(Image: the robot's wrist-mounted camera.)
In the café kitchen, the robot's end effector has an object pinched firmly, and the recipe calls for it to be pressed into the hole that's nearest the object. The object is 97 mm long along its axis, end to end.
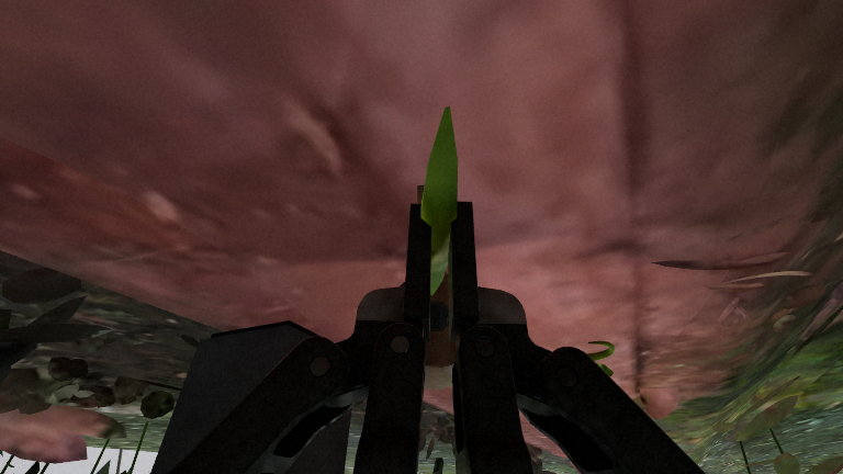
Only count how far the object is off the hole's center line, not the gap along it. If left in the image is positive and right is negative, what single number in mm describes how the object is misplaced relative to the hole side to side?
+1.7 mm
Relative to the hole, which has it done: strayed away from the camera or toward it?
away
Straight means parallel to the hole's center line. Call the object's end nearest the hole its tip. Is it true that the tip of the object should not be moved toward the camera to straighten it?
No
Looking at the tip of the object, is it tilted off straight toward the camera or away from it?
Away
